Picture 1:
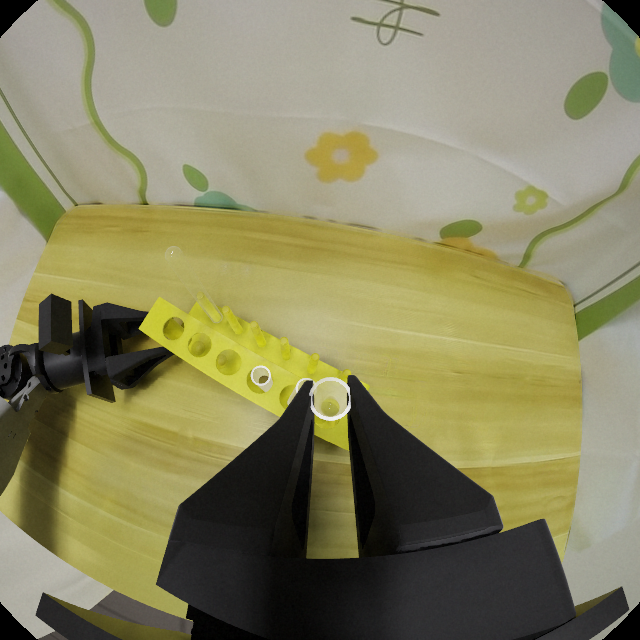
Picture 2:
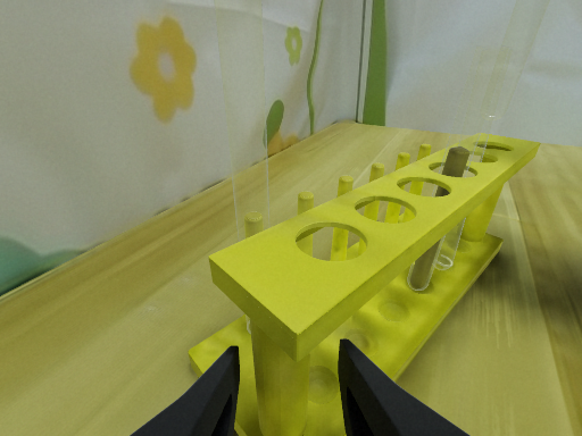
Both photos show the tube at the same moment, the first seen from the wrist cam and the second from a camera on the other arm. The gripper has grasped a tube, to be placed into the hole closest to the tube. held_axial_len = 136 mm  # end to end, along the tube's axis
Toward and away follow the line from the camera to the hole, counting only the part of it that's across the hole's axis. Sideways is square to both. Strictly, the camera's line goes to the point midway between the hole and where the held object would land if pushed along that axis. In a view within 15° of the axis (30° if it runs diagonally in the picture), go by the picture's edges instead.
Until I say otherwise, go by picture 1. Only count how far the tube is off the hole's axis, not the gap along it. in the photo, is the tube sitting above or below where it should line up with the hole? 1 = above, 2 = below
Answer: 1

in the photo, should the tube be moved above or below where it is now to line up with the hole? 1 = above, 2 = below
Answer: 2

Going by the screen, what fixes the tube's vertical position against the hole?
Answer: Bring it lower

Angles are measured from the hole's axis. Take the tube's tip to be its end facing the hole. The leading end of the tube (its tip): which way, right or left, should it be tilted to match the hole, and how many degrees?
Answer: Left, 6°
